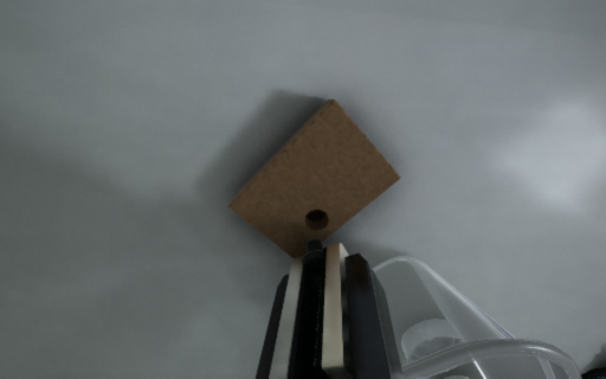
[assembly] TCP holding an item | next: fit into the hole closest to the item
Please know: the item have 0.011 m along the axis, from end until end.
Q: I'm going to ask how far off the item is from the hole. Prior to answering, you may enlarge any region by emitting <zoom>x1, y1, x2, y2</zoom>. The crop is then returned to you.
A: <zoom>260, 160, 380, 280</zoom>
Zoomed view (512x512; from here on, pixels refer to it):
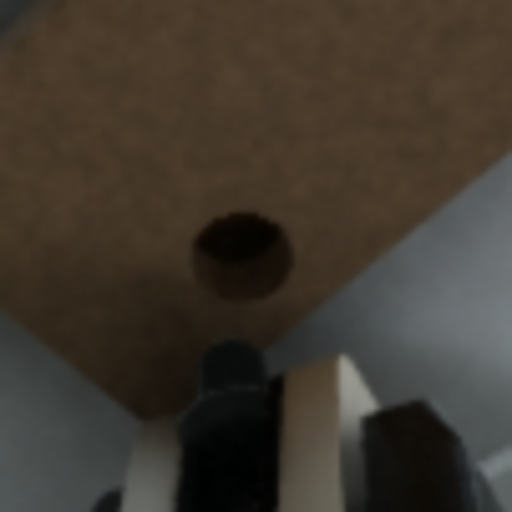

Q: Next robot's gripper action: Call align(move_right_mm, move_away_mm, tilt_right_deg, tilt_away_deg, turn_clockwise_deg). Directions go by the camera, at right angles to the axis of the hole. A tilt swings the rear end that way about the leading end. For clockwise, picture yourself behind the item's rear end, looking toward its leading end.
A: align(2.2, -8.3, 1, -9, 0)
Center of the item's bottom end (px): (231,359)
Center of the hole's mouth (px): (241,259)
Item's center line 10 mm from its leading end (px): (242,453)
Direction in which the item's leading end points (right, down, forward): [-0.04, -0.52, 0.85]
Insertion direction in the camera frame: [-0.03, -0.38, 0.93]
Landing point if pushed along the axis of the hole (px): (228,342)
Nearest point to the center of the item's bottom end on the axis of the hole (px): (244,274)
